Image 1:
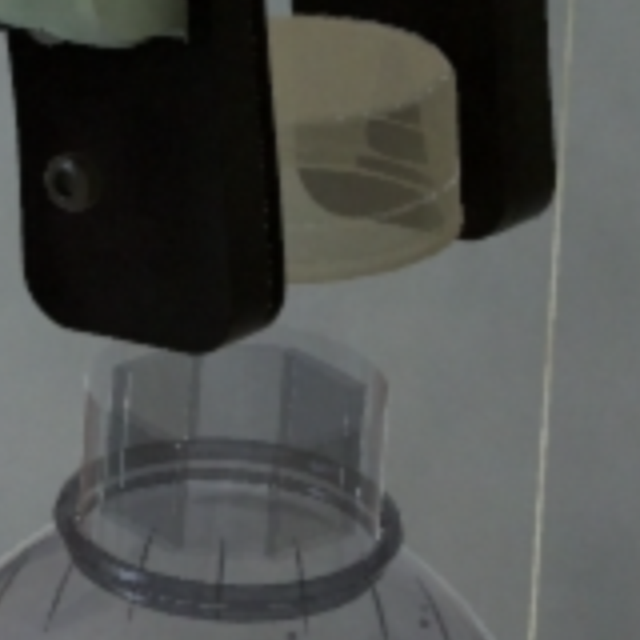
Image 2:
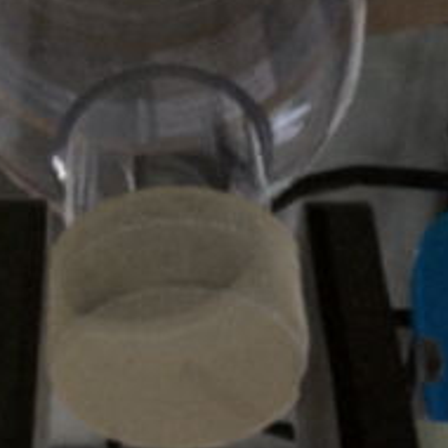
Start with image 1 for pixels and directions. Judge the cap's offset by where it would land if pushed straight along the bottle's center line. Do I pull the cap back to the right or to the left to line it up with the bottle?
left
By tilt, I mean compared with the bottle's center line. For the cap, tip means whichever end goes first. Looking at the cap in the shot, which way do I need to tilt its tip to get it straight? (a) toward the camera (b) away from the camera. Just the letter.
b
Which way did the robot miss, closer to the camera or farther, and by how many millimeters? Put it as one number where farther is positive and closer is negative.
-2.4 mm
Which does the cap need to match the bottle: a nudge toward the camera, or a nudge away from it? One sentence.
It needs a nudge away from the camera.
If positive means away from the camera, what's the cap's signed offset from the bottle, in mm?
-2.4 mm
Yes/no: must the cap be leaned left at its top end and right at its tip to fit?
no
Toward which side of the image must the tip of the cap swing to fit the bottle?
Left
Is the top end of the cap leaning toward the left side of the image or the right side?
Left side
